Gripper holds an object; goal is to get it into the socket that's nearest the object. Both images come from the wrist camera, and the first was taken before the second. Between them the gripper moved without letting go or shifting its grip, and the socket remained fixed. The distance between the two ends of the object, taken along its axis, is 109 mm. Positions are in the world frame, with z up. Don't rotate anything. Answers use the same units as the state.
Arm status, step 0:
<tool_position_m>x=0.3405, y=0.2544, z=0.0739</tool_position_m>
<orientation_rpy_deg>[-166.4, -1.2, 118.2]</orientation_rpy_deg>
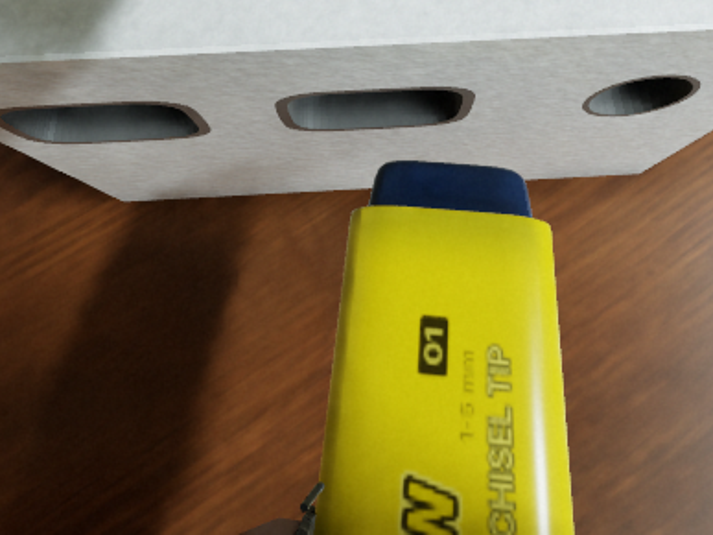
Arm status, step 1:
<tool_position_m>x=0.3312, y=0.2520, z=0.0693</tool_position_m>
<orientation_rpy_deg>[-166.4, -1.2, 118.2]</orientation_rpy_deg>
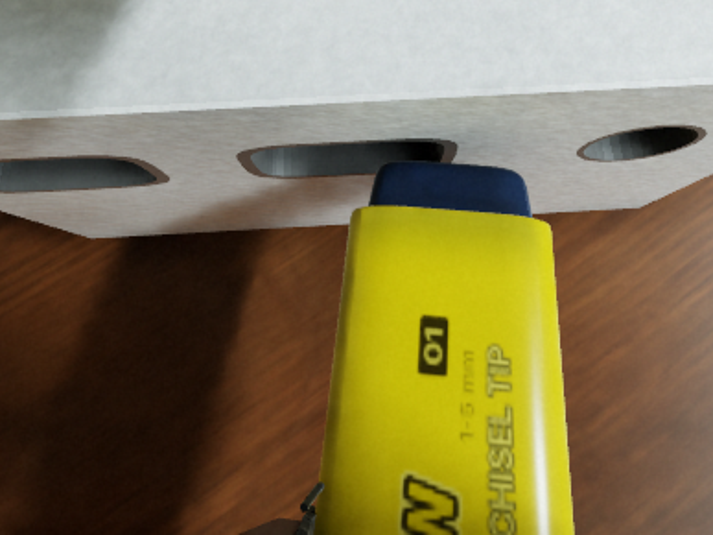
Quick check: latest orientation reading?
[-166.4, -1.2, 118.2]
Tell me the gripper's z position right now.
0.0693
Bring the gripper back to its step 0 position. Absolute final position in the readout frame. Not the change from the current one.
x=0.3405, y=0.2544, z=0.0739
